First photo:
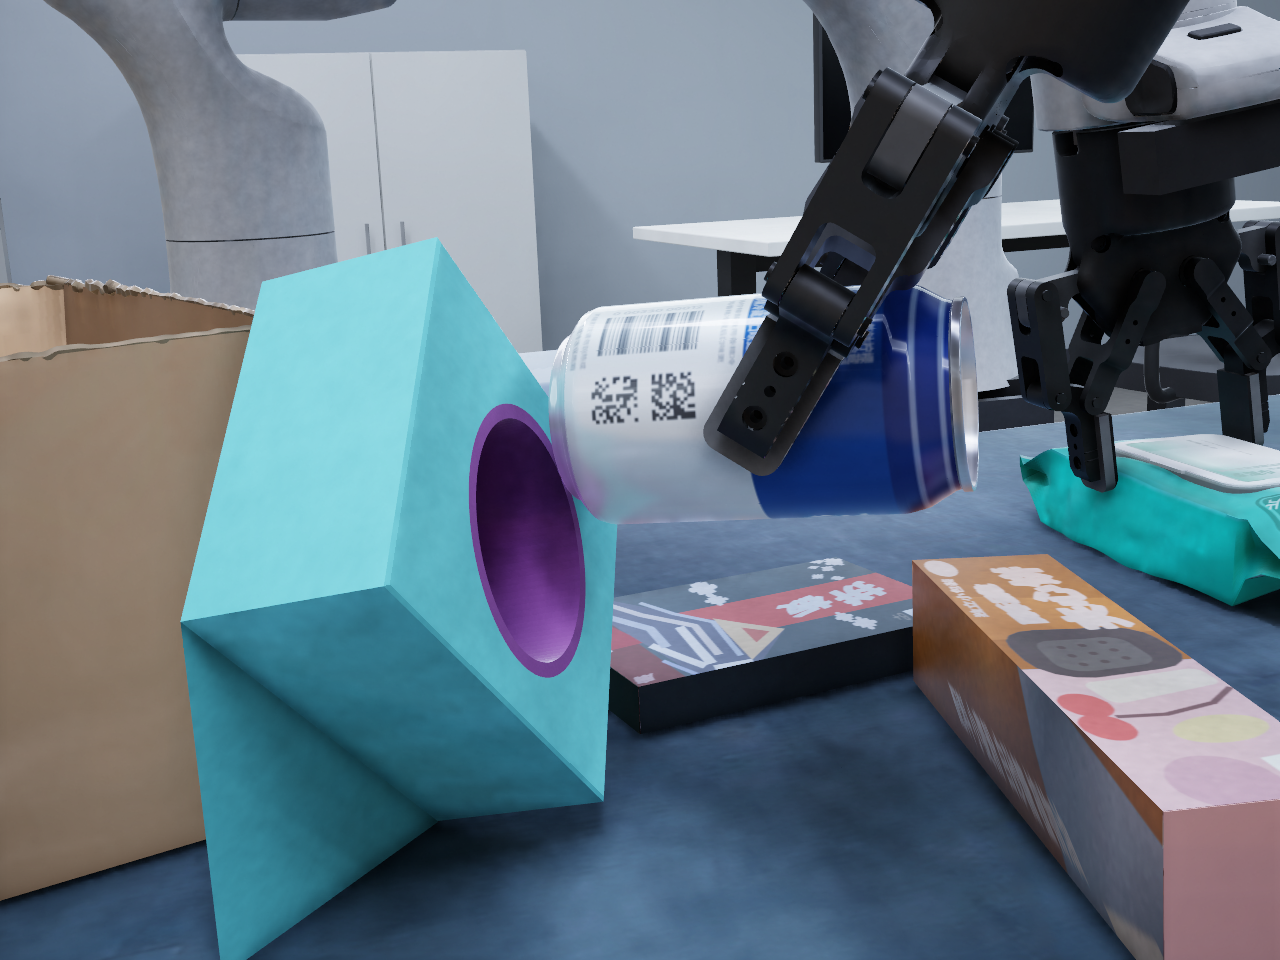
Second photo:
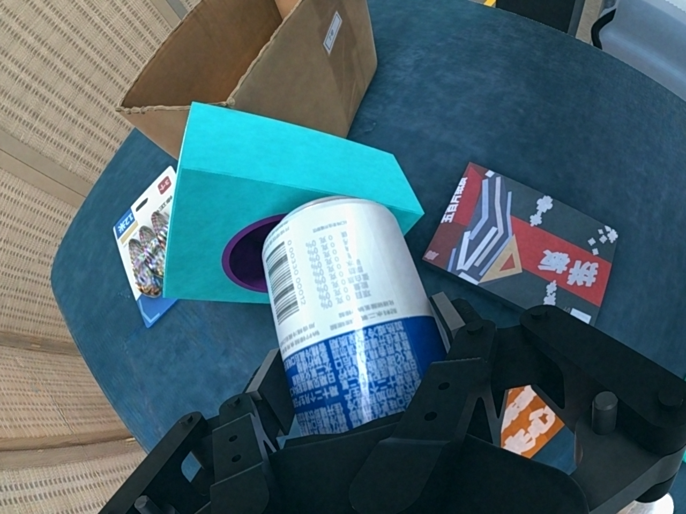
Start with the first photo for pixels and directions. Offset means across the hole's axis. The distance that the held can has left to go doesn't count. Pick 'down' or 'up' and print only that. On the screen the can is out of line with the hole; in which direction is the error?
up

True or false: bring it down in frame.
True

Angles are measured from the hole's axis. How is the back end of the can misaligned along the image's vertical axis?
Tilted down

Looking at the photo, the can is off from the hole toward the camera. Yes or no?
No

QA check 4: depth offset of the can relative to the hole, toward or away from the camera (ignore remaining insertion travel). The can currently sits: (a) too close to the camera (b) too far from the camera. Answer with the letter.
b

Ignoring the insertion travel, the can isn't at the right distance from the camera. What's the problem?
It's too far from the camera.
